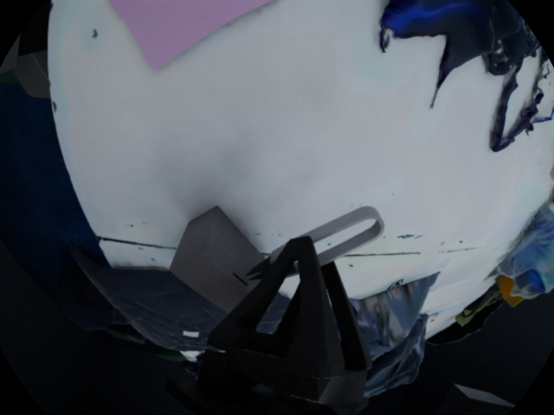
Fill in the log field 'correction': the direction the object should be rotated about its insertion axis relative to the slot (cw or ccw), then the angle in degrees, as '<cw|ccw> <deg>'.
ccw 11.3
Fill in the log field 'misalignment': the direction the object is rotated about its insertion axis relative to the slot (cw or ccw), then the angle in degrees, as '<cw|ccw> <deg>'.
cw 11.3
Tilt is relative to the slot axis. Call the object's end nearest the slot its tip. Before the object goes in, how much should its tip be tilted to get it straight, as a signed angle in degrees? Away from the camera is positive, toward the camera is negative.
-8.6°
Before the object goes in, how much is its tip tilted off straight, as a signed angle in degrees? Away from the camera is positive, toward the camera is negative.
+8.6°
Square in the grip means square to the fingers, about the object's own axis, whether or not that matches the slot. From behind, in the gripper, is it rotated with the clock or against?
with
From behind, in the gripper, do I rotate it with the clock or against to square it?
against
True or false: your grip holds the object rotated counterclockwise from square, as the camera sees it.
False
